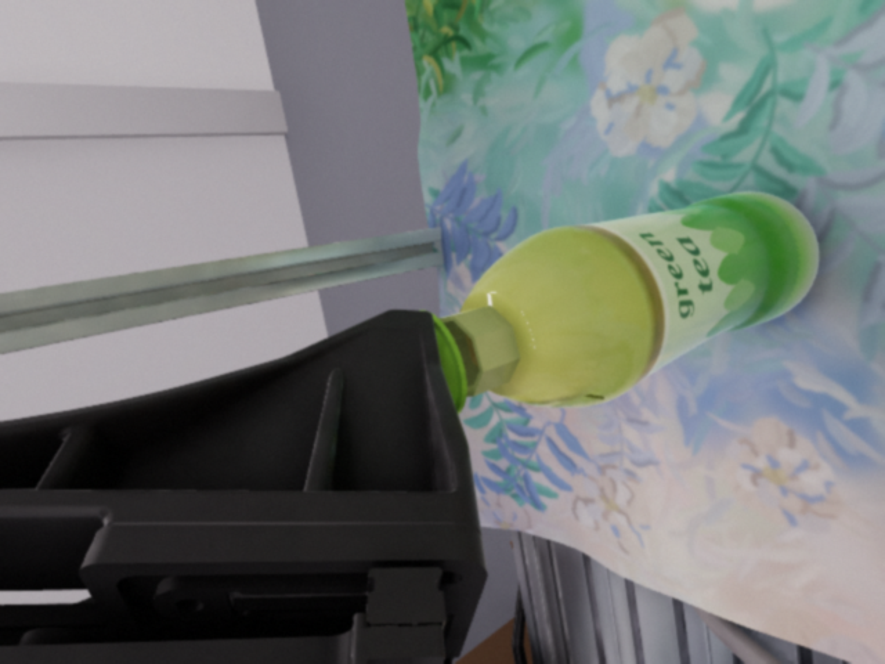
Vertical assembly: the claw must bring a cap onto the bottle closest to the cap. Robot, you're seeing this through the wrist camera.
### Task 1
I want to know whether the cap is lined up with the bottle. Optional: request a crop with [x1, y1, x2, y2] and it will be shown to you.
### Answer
[360, 260, 550, 450]
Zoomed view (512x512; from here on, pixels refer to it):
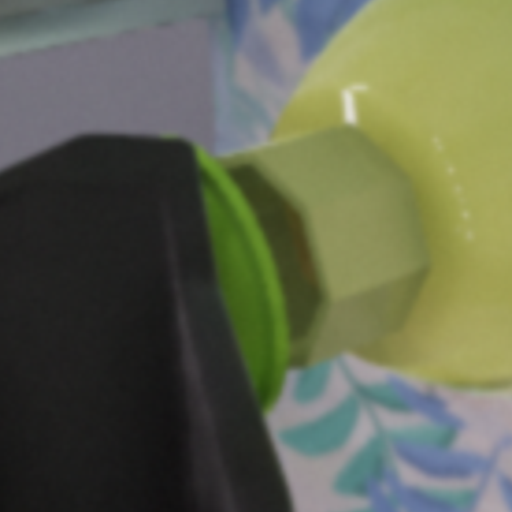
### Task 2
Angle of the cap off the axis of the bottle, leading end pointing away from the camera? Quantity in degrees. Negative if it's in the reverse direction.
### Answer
-5
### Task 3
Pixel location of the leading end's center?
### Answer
(199, 280)
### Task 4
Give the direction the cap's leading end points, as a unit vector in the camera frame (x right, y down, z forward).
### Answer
[0.83, -0.26, 0.50]
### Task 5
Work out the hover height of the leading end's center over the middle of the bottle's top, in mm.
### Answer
7.6
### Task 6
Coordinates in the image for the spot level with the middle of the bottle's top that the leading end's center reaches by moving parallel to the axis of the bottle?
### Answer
(252, 262)
